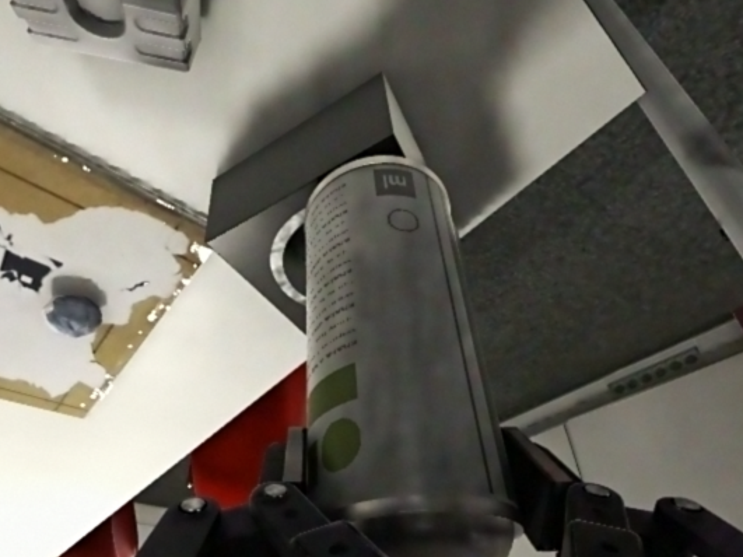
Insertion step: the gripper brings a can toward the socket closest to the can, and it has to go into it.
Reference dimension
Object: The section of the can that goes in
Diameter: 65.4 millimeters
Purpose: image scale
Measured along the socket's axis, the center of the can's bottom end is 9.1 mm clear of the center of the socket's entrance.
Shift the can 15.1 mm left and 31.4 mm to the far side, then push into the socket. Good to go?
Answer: Yes. It's already straight, so go ahead.
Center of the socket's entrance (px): (349, 262)
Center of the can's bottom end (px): (376, 222)
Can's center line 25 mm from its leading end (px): (380, 262)
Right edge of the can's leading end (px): (449, 212)
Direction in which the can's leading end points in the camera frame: [-0.03, -0.86, 0.51]
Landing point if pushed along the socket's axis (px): (374, 209)
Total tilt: 1°
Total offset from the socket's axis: 34.8 mm
